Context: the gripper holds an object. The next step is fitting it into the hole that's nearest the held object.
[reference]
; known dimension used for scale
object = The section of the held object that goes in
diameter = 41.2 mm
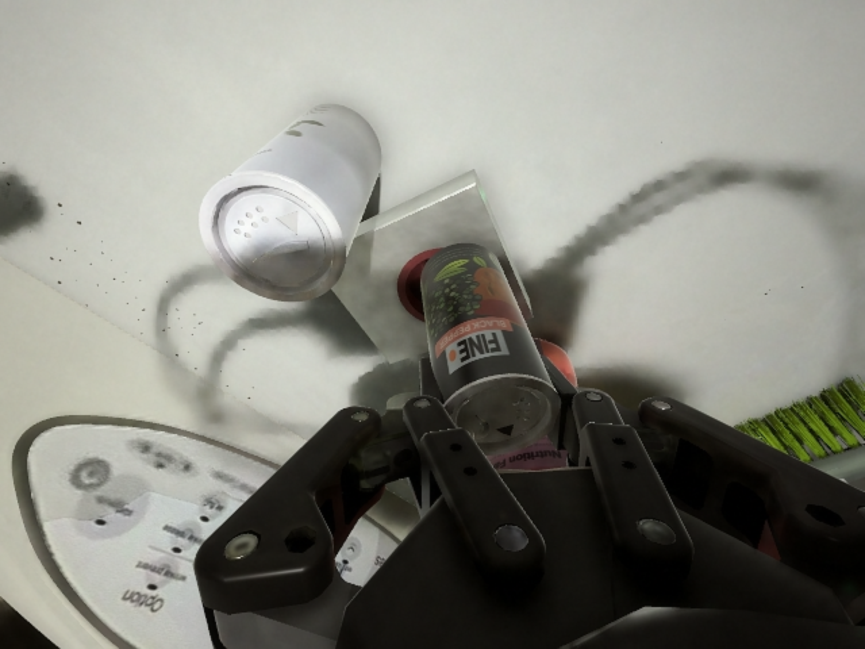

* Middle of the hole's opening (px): (444, 290)
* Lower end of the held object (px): (461, 279)
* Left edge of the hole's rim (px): (405, 289)
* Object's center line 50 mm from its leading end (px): (479, 346)
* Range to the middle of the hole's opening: 21.4 cm
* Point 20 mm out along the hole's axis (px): (443, 313)
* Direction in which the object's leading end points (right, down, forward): [-0.09, -0.63, 0.77]
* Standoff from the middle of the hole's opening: 4.6 mm
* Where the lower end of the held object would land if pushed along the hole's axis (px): (461, 274)
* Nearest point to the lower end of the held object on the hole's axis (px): (444, 295)
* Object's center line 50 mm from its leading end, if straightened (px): (461, 348)

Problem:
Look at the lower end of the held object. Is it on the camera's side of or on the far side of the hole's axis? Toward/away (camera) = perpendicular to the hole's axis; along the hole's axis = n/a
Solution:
Camera's side

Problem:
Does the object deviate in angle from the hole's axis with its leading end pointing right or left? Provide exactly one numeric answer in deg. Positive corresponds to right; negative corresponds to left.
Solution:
-8

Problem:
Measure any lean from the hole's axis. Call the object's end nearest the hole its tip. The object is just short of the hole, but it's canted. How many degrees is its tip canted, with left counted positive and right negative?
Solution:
+8°

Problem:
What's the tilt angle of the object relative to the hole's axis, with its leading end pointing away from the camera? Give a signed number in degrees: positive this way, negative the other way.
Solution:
1
